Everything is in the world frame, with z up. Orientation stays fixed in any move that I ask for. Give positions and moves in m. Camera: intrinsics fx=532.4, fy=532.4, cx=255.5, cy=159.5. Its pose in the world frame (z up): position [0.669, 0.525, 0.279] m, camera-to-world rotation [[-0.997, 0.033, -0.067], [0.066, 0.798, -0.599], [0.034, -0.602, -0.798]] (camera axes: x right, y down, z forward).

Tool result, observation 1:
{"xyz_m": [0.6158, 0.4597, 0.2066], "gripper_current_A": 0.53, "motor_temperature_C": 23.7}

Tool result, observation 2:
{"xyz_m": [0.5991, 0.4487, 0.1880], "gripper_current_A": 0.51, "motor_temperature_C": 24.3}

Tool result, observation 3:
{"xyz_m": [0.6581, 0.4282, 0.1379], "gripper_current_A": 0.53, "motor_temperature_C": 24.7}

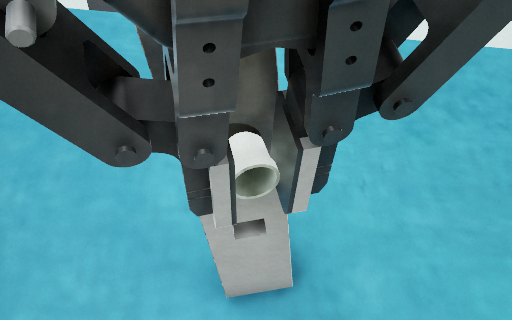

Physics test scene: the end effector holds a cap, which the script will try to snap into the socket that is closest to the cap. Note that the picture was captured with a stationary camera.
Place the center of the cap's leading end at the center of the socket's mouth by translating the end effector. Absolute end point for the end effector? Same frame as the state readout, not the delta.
[0.6610, 0.4244, 0.1340]
